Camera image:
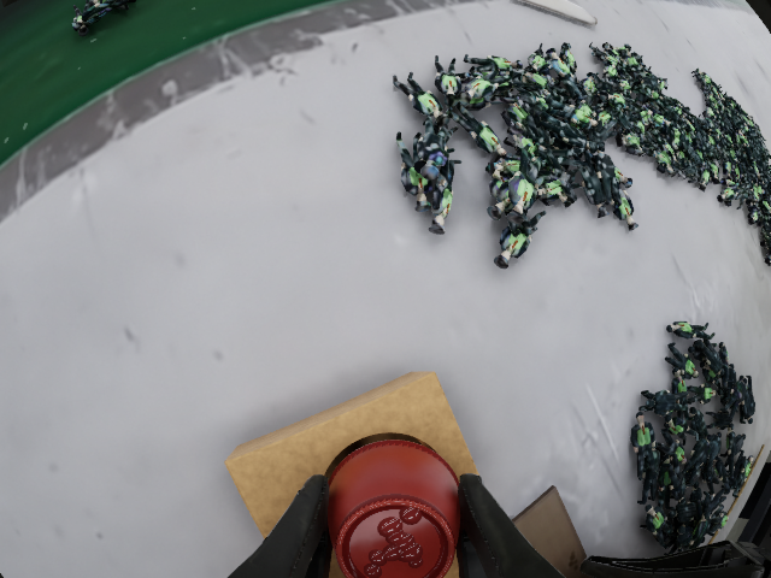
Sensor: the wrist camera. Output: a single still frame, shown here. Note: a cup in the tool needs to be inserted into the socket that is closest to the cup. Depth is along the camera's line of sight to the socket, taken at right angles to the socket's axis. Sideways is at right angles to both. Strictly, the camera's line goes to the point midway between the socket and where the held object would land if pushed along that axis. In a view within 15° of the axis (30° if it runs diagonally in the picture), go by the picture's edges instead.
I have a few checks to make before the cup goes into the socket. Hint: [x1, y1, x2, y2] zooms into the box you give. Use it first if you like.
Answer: [290, 358, 510, 578]
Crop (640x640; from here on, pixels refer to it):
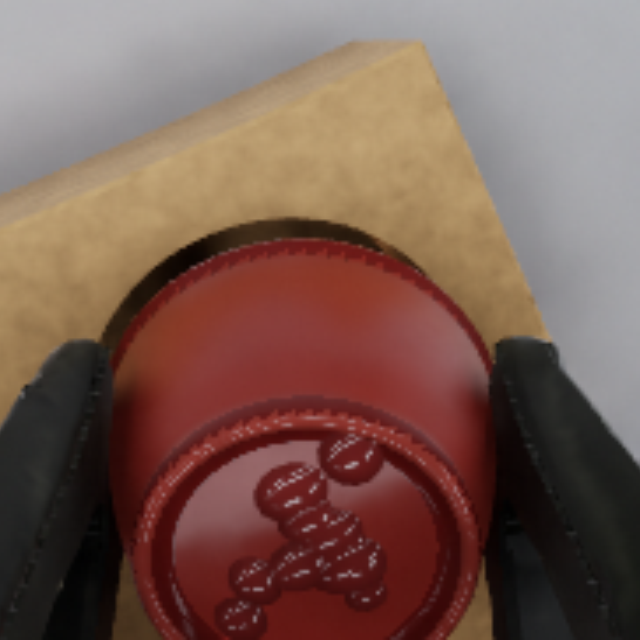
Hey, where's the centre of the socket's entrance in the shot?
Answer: [284, 404]
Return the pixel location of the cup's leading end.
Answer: [301, 426]
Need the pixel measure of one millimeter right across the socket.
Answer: 9.7
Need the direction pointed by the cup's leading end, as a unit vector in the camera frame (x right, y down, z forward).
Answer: [0.01, 0.22, 0.98]
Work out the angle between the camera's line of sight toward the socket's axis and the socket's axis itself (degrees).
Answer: 22.5
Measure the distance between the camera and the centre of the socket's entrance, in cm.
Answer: 12.0 cm
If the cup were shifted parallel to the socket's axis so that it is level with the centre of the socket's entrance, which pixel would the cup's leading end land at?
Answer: [286, 406]
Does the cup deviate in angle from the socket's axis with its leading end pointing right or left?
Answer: Right
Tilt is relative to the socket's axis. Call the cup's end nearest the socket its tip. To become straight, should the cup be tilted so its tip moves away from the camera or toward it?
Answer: It should be tilted so its tip moves toward the camera.
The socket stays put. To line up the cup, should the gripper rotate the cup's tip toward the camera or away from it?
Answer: Rotate the tip 7.4° toward the camera.
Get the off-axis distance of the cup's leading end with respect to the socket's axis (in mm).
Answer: 0.3
